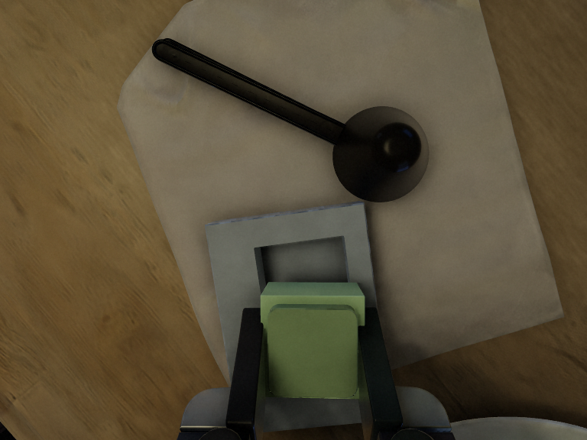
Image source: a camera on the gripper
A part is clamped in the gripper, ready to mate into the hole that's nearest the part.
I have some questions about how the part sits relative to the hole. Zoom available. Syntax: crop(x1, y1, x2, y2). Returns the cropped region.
crop(170, 120, 490, 440)
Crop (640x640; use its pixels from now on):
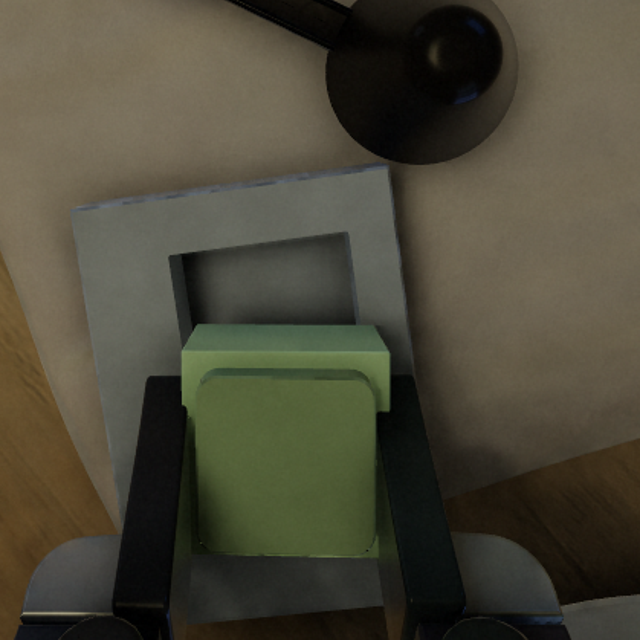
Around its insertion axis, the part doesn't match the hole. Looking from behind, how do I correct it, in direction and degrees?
Counter-clockwise by 8°
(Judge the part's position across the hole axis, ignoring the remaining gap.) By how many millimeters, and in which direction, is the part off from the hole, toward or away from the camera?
13.3 mm away from the camera
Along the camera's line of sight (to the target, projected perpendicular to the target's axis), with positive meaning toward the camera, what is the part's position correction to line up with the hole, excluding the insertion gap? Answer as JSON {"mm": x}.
{"mm": 13.3}
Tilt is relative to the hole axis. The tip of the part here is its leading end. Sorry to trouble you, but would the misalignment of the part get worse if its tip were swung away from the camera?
Yes
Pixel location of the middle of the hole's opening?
(270, 332)
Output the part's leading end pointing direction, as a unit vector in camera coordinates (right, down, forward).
[0.05, -0.03, 1.00]
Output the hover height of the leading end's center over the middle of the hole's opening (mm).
4.4
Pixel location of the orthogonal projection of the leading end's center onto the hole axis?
(269, 339)
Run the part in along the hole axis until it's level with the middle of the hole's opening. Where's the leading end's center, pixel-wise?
(285, 403)
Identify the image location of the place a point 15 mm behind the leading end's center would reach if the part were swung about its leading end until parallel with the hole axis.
(284, 448)
